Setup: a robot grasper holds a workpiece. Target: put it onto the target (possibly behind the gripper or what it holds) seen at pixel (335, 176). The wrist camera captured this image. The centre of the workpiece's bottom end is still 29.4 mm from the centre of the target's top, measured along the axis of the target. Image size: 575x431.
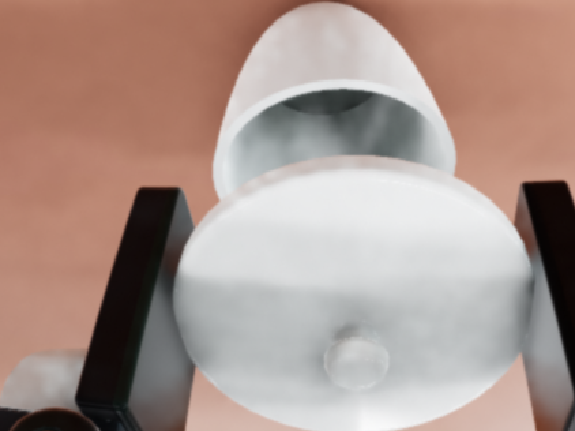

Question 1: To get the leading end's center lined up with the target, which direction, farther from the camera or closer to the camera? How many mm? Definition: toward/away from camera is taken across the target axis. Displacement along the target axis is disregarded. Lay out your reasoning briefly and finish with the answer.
Leading end at [354, 305], target at [335, 176]
Gap along the axis ≈ 29.4 mm
Pushed straight on, it lands at [338, 161]
Its miss has a component of 14.5 px closer to the camera
Scale that way ≈ 4.0 px/mm
Offset = 14.5 / 4.0 = 3.6 mm
=> 3.6 mm farther

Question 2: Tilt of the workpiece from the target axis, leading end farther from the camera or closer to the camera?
farther

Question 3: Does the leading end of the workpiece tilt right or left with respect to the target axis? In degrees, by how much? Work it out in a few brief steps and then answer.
Leading end at [354, 305]
10 mm back along its center line: [356, 356]
If it were straight, that would be at [362, 366]
The difference has a component of 4.6 px left
At about 7.5 px/mm, that's 4.6 / 7.5 = 0.6 mm
Its tail end leans asin(0.6 / 10) = 3° that way, so its leading end points right
=> 3° right
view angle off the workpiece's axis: 43°
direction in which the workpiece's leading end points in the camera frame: [-0.04, -0.45, 0.89]
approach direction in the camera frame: [-0.12, -0.65, 0.75]
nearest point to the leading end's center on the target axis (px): [351, 319]
